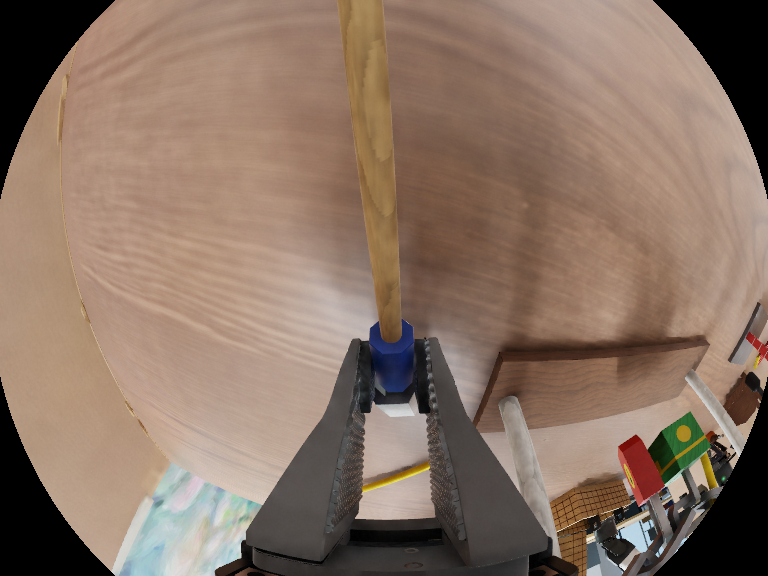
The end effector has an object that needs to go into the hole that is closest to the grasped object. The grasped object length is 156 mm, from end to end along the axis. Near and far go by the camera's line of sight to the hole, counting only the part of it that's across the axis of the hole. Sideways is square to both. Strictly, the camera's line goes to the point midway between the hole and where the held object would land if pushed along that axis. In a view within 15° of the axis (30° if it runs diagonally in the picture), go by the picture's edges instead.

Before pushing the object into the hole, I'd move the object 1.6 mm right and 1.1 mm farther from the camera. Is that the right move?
No. That move goes the wrong way. Swing the object's tail end 9 degrees left and 5 degrees closer to the camera, pivoting on its leading end. Move the object 1.6 mm left and 1.1 mm farther from the camera. Then slide it straight in.

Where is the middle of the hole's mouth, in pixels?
[391, 377]

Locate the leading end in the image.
[395, 377]

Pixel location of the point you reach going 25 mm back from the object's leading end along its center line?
[392, 350]

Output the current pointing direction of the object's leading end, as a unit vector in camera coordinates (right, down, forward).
[0.07, 0.67, 0.74]

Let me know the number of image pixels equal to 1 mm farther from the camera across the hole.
2.1

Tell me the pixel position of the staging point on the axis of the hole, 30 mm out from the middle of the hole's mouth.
[379, 356]

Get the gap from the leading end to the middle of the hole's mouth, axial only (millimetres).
2.3

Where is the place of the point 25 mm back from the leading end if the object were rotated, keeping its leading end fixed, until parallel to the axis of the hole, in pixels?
[386, 359]

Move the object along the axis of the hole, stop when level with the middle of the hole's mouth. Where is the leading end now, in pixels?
[395, 378]
